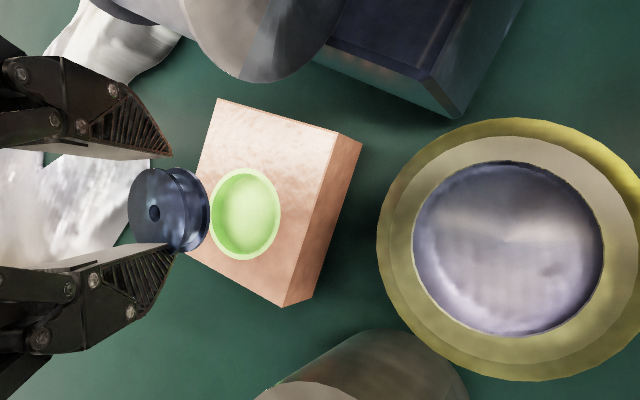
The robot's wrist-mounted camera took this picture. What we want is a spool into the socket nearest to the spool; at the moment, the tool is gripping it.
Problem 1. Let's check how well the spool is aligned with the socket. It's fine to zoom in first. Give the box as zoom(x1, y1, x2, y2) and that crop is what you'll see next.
zoom(90, 120, 290, 320)
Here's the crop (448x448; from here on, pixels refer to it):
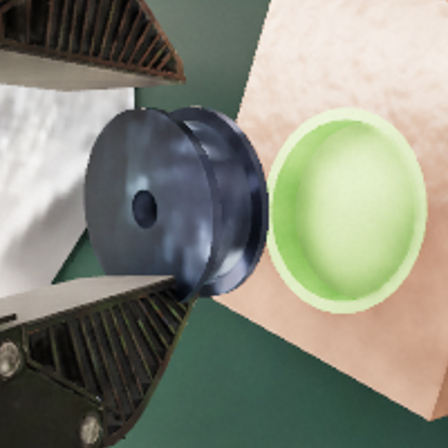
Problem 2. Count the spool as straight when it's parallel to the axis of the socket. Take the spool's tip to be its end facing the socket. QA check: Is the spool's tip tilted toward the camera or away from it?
The tip is tilted 4° toward the camera.
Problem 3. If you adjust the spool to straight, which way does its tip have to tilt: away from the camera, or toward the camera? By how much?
Away from the camera, 4 degrees
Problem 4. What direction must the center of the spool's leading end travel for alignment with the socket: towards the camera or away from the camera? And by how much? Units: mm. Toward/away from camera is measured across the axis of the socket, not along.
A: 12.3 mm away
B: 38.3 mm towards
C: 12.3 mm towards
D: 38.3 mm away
C
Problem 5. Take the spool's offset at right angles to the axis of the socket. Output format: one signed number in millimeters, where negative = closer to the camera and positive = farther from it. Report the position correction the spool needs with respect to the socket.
-12.3
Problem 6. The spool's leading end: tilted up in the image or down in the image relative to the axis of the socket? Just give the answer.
Up
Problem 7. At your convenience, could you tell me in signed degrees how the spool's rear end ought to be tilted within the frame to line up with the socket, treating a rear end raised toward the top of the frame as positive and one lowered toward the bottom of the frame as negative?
+8°
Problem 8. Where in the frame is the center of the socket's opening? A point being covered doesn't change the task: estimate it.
(340, 210)
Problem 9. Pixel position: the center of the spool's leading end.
(202, 201)
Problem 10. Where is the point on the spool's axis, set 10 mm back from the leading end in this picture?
(162, 206)
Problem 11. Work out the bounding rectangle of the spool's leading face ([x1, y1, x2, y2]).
[142, 107, 269, 295]
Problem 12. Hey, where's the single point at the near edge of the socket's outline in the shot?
(416, 212)
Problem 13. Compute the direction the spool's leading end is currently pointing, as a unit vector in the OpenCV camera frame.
[0.53, -0.08, 0.85]
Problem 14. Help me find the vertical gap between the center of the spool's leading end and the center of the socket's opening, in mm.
31.1 mm
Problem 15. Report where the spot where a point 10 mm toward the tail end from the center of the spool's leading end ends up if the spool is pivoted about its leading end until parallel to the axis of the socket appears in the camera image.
(164, 200)
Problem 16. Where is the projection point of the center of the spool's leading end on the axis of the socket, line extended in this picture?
(245, 206)
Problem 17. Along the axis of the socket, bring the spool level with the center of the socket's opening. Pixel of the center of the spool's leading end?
(300, 205)
